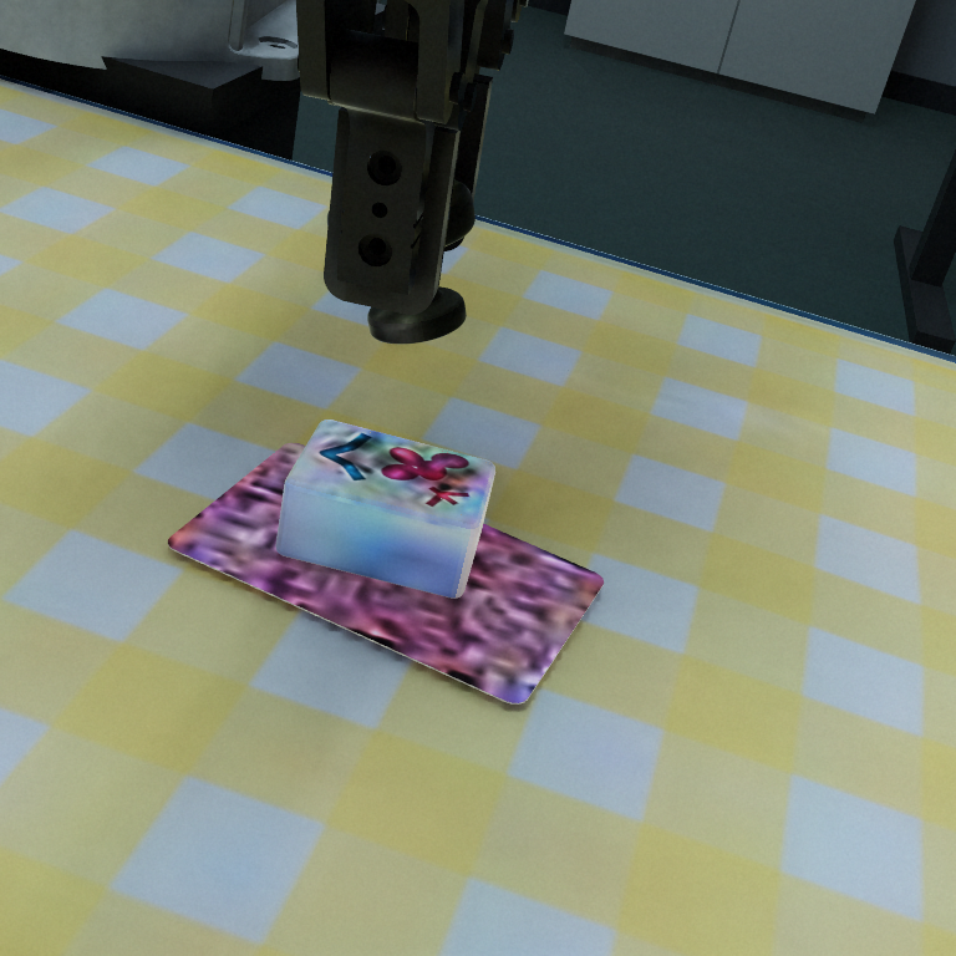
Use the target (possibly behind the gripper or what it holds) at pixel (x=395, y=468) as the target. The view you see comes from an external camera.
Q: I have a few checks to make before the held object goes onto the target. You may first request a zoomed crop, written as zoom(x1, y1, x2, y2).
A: zoom(230, 280, 660, 710)
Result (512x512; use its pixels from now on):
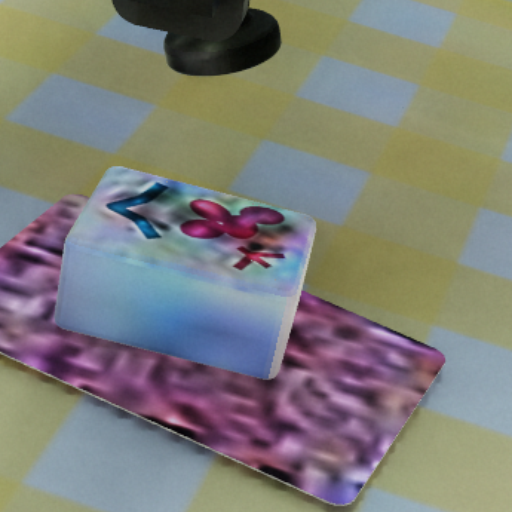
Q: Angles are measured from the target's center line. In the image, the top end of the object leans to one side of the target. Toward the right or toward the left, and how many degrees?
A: Toward the left, 19°
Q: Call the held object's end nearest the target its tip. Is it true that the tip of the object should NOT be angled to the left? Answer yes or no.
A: no
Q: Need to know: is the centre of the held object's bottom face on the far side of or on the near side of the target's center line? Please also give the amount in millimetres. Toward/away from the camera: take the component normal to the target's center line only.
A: 8.5 mm to the far side
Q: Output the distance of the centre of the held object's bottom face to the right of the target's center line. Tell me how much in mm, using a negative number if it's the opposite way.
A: -1.1
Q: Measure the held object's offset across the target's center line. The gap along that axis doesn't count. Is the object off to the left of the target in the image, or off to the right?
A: It's off to the left.
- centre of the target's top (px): [197, 224]
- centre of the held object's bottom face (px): [224, 54]
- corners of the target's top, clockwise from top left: [107, 159], [319, 213], [295, 295], [64, 237]
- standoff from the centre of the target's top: 31.2 mm
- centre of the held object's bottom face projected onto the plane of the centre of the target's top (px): [195, 200]
